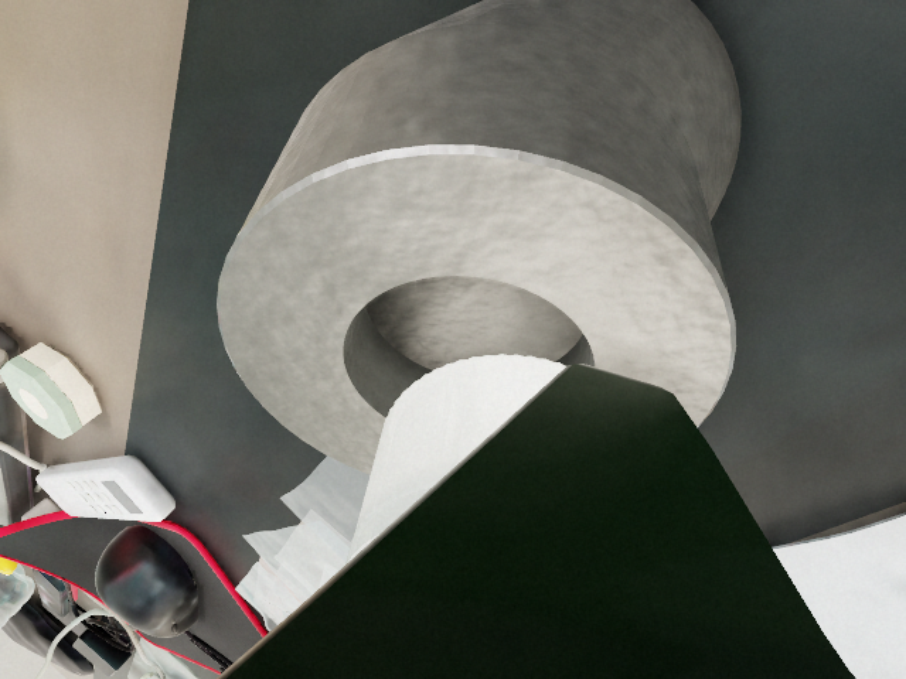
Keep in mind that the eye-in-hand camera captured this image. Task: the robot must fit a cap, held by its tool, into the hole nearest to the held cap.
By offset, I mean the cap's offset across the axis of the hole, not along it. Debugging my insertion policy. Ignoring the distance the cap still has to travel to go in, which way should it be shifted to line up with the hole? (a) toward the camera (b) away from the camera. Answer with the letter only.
a
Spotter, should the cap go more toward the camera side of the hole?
Yes
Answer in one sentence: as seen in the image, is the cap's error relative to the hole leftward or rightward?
Its error is rightward.
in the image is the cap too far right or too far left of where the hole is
too far right
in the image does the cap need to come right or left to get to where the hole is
left
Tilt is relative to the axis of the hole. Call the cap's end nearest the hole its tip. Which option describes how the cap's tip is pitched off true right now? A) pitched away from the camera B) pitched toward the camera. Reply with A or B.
A
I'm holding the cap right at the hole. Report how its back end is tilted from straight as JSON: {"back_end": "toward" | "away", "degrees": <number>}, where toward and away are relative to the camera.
{"back_end": "toward", "degrees": 6}
